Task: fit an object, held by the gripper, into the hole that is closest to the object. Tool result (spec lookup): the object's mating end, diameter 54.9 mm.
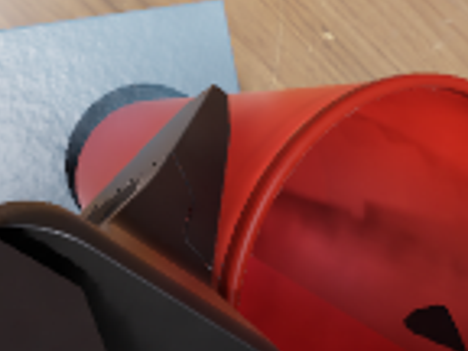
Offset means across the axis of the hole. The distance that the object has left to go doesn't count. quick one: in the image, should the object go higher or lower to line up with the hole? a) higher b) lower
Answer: a
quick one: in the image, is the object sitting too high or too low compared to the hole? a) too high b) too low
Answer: b
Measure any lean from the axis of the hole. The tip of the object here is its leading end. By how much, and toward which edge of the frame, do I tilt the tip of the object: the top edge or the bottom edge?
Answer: 4° toward the bottom edge
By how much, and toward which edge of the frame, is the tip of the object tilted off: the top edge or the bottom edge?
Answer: 4° toward the top edge
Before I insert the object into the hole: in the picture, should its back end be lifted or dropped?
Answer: Lifted
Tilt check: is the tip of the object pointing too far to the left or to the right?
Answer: left
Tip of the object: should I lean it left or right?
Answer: Right.
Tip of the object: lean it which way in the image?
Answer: Right
